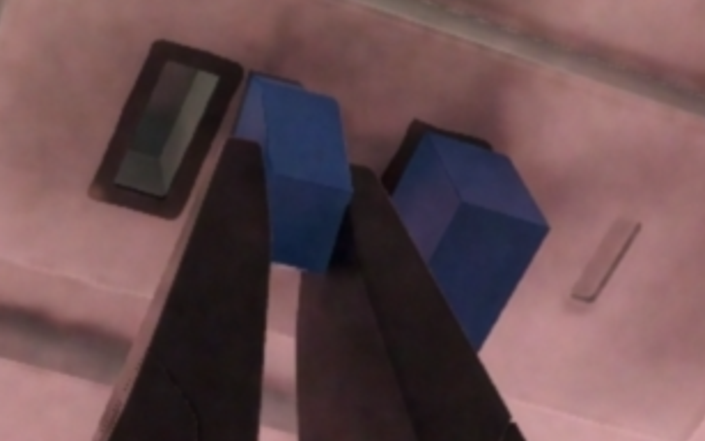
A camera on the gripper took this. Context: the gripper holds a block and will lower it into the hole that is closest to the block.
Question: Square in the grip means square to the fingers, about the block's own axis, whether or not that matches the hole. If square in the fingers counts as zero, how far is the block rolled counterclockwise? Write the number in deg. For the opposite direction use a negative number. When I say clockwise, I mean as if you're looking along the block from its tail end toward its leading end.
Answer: -1
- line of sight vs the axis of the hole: 30°
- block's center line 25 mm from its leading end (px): (297, 221)
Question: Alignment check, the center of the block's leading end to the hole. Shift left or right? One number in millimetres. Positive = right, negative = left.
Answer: -10
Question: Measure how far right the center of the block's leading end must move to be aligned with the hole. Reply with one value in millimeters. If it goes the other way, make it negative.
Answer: -10
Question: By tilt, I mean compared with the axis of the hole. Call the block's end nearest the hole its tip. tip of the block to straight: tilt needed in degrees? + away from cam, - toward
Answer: -11°
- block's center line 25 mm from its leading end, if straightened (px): (284, 263)
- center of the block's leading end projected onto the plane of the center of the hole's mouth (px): (249, 127)
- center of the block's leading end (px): (253, 144)
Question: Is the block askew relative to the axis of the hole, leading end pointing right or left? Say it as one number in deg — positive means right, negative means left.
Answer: -5
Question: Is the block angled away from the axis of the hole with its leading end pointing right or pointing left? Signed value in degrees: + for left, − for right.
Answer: 5
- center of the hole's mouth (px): (165, 132)
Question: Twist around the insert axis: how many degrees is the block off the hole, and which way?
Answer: 5°, counterclockwise
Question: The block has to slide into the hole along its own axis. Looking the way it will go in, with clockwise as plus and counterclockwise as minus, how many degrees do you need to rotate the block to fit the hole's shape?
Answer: +5°
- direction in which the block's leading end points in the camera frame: [-0.11, -0.24, 0.96]
